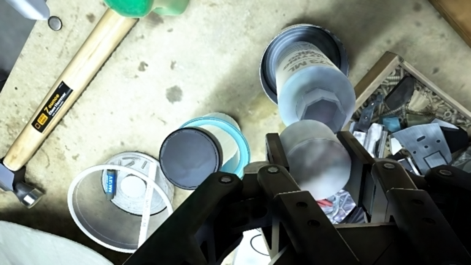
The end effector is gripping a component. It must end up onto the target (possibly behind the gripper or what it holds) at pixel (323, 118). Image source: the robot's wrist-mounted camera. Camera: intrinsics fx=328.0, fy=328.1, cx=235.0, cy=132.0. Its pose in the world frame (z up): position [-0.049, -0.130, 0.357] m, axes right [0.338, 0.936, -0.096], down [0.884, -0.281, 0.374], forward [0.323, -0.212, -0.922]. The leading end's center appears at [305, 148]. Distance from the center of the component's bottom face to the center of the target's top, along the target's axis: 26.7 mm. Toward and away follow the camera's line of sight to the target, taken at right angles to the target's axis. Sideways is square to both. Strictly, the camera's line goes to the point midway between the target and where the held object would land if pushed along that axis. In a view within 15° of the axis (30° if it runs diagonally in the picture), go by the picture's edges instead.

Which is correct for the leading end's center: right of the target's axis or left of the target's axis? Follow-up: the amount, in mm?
Left, 14.1 mm
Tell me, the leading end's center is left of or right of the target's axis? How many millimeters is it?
Left, 14.1 mm
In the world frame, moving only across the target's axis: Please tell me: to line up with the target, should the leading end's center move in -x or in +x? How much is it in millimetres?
-x, 2.9 mm
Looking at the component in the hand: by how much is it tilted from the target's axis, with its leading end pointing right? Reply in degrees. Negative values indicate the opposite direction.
-5
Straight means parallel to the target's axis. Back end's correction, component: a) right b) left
b
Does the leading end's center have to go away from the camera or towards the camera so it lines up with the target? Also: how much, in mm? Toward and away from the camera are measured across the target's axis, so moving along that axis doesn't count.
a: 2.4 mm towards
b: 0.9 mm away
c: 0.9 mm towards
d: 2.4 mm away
a
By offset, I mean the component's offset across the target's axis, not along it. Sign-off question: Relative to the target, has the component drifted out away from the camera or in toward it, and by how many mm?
Out away from the camera, 2.4 mm
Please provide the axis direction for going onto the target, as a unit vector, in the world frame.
[0.00, 0.00, -1.00]
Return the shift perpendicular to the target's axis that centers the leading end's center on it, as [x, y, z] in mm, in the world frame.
[-2.9, 14.0, 0.0]
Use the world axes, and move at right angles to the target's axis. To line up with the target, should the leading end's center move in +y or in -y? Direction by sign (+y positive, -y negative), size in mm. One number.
14.0
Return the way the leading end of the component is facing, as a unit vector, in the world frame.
[-0.03, -0.10, -0.99]
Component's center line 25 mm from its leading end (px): [316, 170]
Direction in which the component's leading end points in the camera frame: [0.00, -0.37, 0.93]
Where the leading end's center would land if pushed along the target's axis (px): [301, 129]
